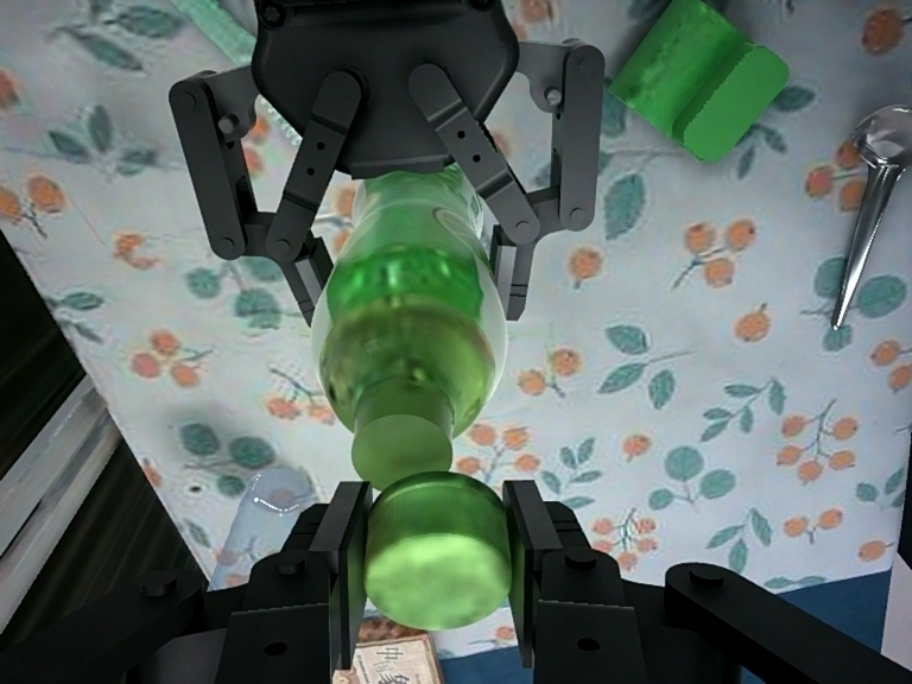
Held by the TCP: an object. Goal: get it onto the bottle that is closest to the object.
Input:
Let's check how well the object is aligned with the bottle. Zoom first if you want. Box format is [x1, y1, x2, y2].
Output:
[280, 350, 580, 650]
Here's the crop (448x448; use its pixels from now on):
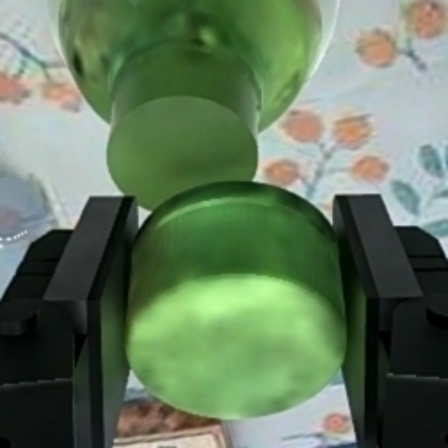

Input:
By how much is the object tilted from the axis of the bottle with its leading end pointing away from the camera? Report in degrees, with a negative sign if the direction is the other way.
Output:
-3
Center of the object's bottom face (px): (236, 257)
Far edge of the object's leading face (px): (231, 328)
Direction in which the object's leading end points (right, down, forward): [-0.02, -0.52, 0.85]
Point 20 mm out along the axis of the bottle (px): (176, 243)
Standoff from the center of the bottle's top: 23 mm
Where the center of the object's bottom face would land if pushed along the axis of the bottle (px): (236, 159)
